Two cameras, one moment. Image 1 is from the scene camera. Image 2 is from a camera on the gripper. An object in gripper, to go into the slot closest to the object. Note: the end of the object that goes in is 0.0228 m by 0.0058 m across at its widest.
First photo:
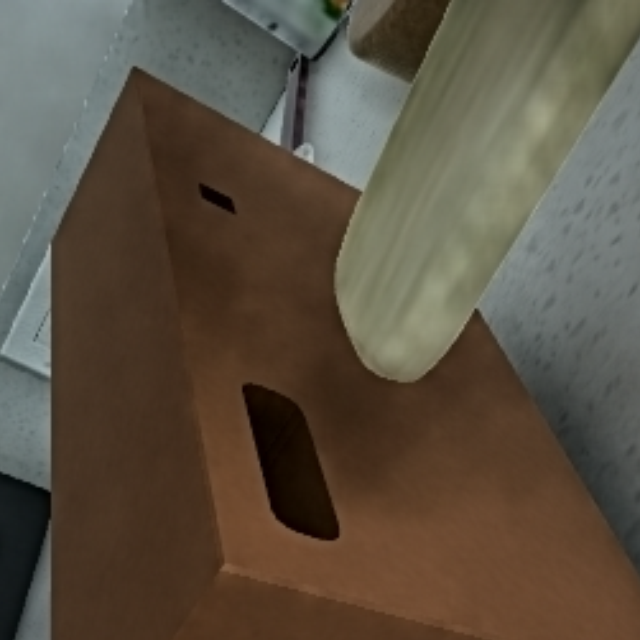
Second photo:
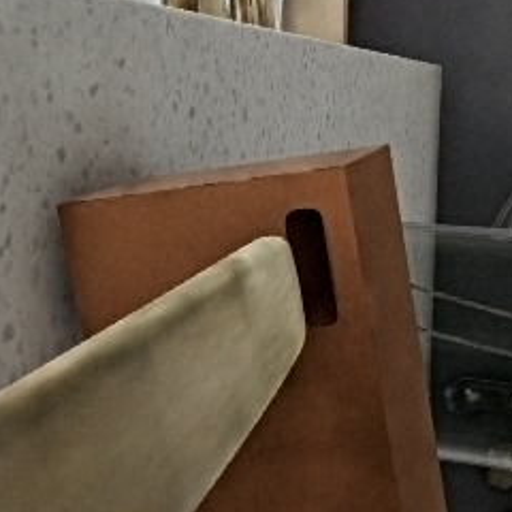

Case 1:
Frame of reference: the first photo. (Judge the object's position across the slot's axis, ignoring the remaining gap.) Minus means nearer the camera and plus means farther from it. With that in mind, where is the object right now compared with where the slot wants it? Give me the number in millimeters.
-0.8 mm

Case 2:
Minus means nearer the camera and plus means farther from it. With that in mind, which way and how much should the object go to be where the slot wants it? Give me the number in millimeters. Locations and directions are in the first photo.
+0.8 mm

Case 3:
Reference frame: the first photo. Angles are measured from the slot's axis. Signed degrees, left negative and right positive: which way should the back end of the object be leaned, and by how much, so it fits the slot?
+5°

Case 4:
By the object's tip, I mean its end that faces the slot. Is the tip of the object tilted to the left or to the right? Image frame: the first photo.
The tip is tilted to the right.

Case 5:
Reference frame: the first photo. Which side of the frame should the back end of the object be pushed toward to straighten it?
Right

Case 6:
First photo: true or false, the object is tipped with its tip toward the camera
false

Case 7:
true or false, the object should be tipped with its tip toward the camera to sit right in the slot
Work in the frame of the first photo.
true

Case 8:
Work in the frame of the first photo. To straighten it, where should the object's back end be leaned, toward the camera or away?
It should be leaned away from the camera.
